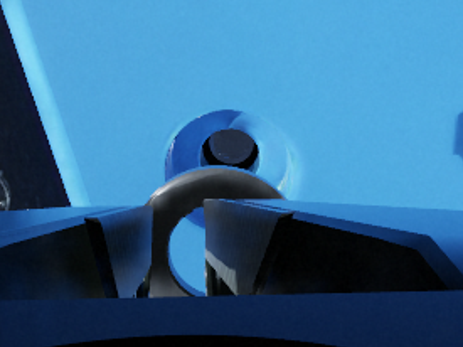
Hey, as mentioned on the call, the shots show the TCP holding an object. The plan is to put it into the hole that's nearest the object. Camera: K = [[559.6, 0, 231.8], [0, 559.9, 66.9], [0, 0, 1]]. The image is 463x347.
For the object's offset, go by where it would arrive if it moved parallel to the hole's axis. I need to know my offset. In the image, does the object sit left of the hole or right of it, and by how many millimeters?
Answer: Left of it, 1.0 mm
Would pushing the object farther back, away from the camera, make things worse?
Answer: No
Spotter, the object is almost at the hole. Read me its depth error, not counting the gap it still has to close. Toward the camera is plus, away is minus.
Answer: +11.6 mm
